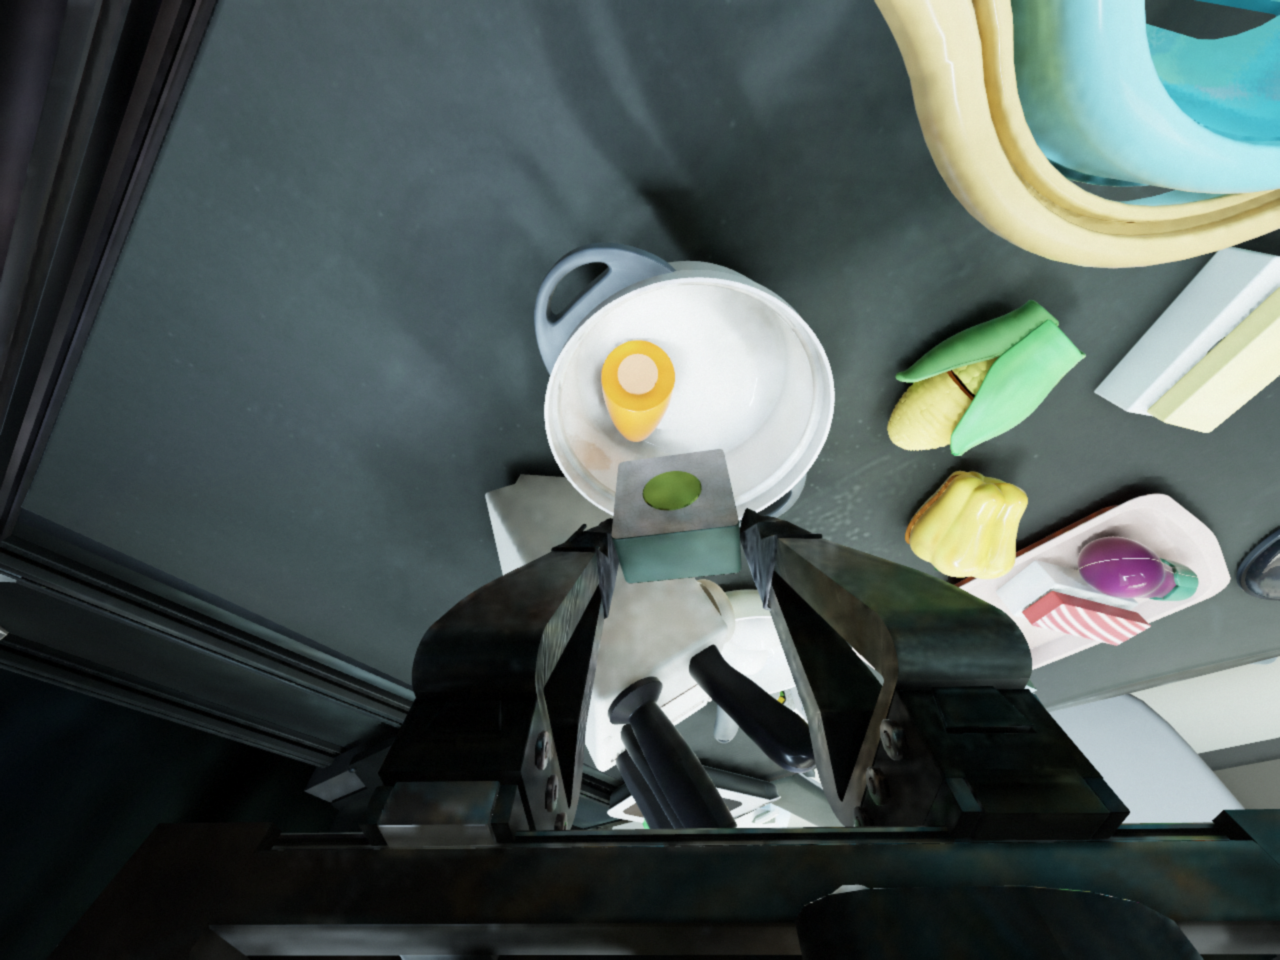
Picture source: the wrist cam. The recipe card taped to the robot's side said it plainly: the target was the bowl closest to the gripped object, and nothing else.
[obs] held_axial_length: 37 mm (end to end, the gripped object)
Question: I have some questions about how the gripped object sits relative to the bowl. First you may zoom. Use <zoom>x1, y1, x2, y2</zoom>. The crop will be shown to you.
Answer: <zoom>280, 40, 910, 670</zoom>
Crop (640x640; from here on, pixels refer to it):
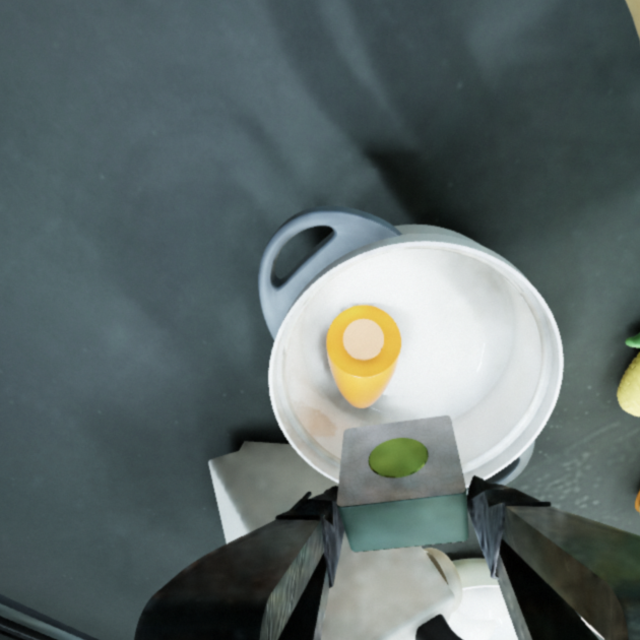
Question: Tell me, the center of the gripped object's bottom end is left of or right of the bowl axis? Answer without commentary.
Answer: Left
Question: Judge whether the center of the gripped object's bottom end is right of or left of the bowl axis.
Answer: Left
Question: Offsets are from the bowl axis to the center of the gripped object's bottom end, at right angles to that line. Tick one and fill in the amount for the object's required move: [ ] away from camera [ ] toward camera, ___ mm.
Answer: Toward camera, 1.6 mm
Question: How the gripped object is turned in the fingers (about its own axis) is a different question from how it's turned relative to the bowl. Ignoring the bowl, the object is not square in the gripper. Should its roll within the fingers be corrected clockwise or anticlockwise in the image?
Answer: Clockwise
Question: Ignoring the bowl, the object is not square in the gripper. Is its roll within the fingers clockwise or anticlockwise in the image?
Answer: Anticlockwise
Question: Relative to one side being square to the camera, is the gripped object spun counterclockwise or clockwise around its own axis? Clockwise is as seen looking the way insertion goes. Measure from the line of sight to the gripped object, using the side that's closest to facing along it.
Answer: Counterclockwise
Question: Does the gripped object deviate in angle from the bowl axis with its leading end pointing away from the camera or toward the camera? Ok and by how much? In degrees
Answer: Toward, 1°
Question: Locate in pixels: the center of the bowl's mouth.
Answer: (413, 394)
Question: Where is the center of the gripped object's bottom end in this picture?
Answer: (400, 445)
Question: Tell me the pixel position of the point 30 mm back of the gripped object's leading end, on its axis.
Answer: (403, 507)
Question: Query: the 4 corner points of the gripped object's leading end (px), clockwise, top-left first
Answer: (343, 428), (450, 414), (453, 460), (355, 472)
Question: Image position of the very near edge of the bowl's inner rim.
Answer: (400, 247)
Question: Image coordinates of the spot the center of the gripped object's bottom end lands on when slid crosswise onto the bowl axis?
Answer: (419, 439)
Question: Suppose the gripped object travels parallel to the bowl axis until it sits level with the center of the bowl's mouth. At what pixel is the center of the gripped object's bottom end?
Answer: (396, 400)
